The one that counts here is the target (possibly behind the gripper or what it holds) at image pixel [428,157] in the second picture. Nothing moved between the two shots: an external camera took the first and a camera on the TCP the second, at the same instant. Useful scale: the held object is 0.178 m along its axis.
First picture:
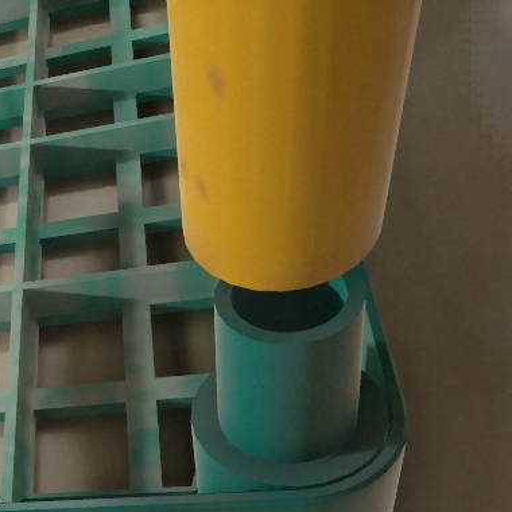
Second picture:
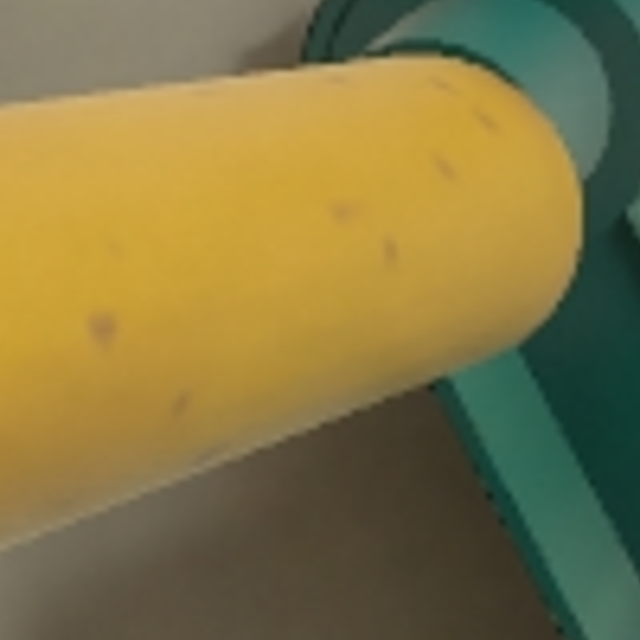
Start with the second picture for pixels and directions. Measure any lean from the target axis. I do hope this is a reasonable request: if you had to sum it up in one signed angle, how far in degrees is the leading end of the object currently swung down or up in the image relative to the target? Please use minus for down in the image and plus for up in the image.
-6°
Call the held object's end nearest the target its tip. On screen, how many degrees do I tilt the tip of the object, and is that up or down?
6°, up
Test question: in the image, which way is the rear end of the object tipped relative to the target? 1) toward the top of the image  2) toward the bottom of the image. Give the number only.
1
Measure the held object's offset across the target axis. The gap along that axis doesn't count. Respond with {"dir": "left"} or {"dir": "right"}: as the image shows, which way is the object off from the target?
{"dir": "right"}
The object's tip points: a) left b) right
b
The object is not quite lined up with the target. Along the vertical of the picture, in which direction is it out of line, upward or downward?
Downward
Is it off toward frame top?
No
